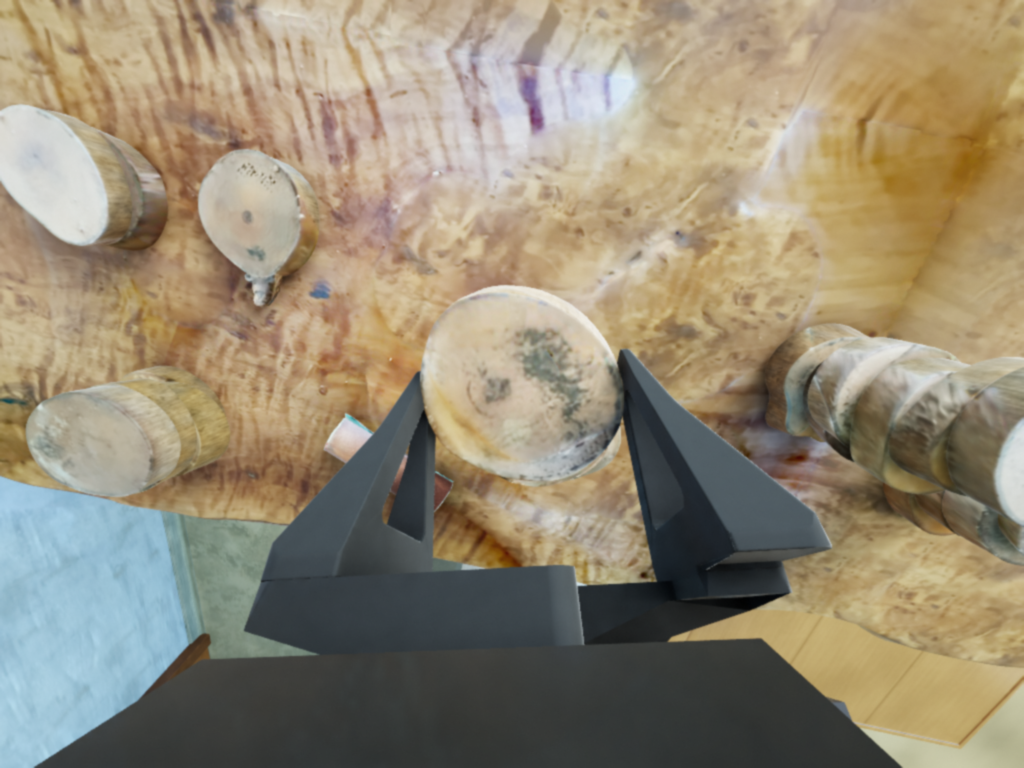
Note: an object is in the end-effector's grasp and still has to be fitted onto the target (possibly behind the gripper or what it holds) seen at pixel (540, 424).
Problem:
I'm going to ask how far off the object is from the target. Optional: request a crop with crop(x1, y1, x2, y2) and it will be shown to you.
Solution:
crop(290, 130, 770, 610)
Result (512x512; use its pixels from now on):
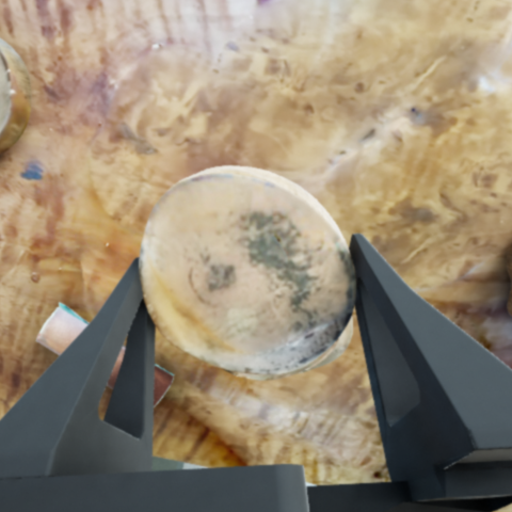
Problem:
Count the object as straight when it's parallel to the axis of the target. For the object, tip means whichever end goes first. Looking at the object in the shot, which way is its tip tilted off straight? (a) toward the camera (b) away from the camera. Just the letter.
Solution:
a
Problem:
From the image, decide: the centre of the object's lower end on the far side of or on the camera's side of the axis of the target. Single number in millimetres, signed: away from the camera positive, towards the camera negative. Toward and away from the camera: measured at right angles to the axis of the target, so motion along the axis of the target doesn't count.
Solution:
-31.5
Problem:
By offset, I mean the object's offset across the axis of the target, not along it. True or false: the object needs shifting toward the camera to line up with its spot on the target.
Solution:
False
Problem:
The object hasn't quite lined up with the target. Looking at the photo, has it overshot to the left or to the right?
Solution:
It has overshot to the left.
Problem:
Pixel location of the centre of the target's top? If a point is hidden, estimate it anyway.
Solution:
[267, 314]
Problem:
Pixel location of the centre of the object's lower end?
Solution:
[252, 260]
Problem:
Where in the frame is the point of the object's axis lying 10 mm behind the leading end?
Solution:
[252, 268]
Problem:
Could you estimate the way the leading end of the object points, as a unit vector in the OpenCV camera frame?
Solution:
[0.03, -0.35, 0.94]
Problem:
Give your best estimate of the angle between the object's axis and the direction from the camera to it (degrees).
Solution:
19
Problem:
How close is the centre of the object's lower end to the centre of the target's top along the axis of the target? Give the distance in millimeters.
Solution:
18.3 mm
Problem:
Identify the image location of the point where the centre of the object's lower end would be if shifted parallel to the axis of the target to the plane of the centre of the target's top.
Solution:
[252, 249]
